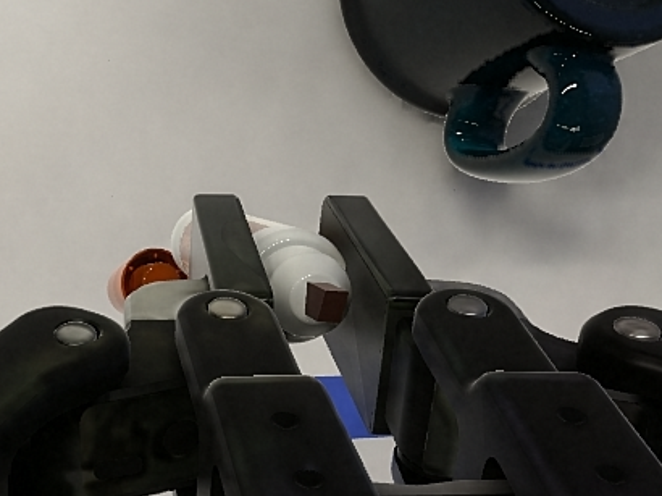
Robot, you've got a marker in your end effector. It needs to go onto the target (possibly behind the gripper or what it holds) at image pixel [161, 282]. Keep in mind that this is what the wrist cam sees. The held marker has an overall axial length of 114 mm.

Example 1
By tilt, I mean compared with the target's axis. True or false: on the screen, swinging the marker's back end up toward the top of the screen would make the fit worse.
False

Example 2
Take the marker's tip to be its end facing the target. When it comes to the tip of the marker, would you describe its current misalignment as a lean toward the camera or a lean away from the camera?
Away

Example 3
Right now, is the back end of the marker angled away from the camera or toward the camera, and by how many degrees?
Toward the camera, 12 degrees

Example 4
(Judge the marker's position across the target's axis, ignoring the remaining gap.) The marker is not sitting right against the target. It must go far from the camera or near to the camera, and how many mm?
Near to the camera, by 7.9 mm.

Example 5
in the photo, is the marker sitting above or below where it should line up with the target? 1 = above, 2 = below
1
